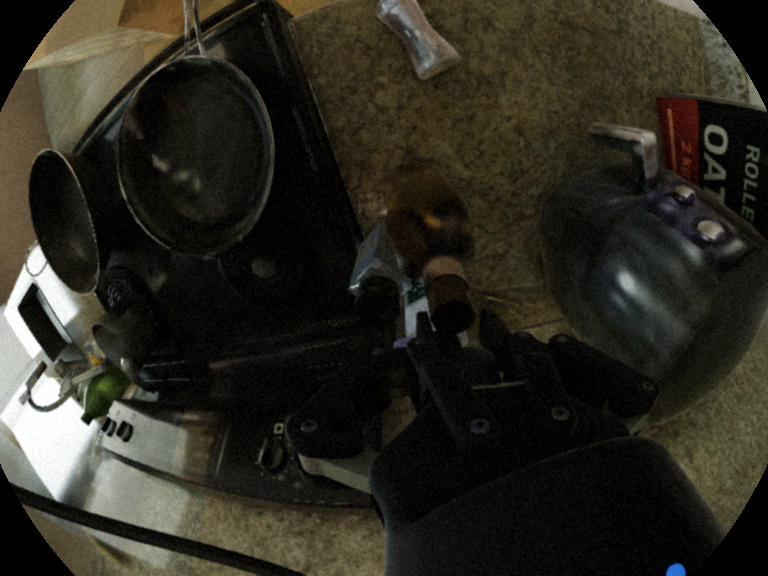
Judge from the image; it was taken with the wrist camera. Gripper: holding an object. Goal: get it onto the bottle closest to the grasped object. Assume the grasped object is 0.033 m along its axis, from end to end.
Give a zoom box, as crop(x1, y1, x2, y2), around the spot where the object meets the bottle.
crop(380, 260, 530, 410)
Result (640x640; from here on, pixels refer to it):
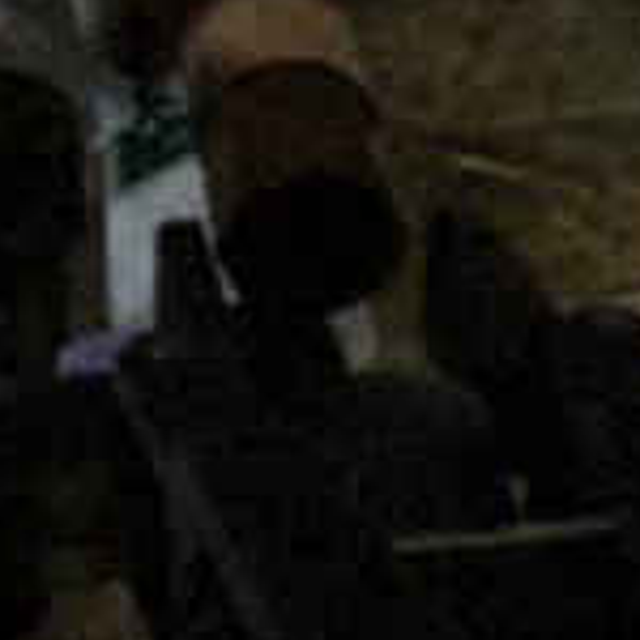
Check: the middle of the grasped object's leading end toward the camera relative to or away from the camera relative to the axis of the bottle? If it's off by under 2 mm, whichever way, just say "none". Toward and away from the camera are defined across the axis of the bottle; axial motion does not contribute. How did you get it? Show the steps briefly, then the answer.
Leading end at (363, 448), bottle at (314, 248)
Gap along the axis ≈ 25.7 mm
Pushed straight on, it lands at (330, 305)
Its miss has a component of 59.2 px away from the camera
Scale that way ≈ 5.72 px/mm
Offset = 59.2 / 5.72 = 10.3 mm
Answer: away
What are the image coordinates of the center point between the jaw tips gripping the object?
(313, 272)
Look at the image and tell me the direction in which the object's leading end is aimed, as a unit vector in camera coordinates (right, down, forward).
[0.02, -0.60, 0.80]
